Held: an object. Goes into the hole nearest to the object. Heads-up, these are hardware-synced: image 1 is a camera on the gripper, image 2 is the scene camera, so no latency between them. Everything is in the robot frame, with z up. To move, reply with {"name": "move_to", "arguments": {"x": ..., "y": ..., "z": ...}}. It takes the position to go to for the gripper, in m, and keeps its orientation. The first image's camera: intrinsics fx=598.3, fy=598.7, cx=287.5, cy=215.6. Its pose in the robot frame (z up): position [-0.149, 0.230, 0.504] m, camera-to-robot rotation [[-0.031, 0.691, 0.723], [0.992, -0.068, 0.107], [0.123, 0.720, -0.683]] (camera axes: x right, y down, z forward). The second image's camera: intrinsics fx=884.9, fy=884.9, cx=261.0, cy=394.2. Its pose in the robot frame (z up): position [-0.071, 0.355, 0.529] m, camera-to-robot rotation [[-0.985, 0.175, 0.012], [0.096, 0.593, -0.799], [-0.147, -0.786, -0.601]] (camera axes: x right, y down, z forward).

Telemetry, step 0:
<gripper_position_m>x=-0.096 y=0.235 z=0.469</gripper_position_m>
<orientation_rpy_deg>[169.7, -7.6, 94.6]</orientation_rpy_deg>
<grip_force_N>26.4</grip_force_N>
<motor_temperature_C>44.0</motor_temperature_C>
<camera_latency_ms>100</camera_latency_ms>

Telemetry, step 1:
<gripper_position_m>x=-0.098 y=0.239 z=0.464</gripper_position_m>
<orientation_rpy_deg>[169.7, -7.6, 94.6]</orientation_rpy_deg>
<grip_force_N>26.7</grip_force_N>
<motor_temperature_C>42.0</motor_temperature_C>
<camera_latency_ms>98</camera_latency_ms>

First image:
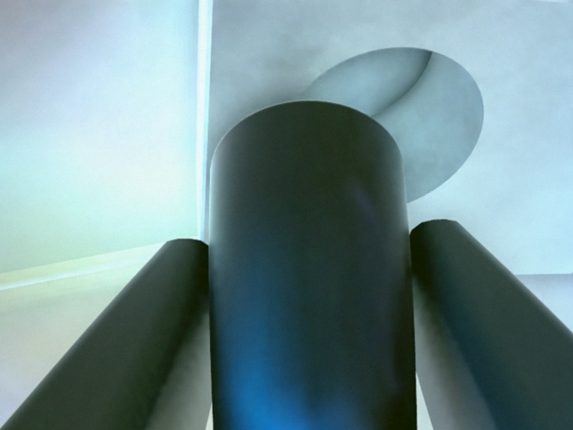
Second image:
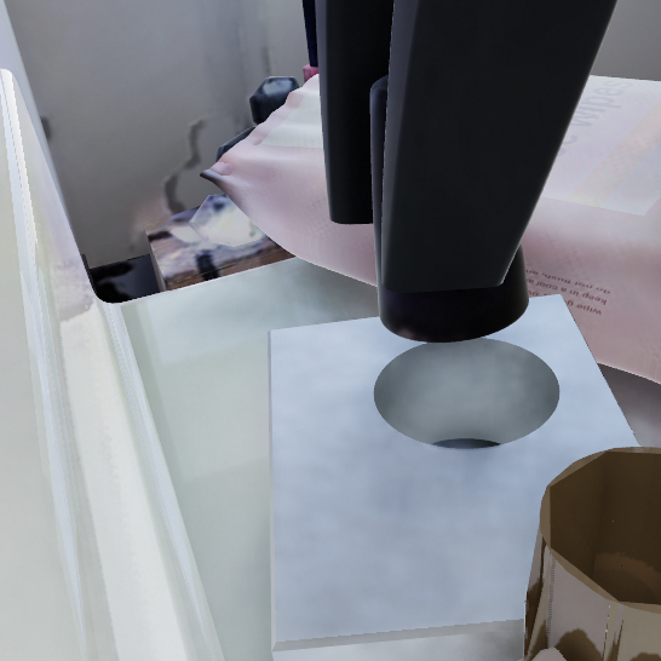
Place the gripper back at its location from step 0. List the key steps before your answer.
Now at x=-0.098 y=0.239 z=0.464
Move by x=0.002 y=-0.004 z=0.005
x: -0.098 + 0.002 = -0.096
y: 0.239 - 0.004 = 0.235
z: 0.464 + 0.005 = 0.469
Final answer: {"name": "move_to", "arguments": {"x": -0.096, "y": 0.235, "z": 0.469}}

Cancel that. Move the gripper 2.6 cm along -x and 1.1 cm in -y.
{"name": "move_to", "arguments": {"x": -0.124, "y": 0.228, "z": 0.464}}

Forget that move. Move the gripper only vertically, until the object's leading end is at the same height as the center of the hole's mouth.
{"name": "move_to", "arguments": {"x": -0.098, "y": 0.239, "z": 0.457}}
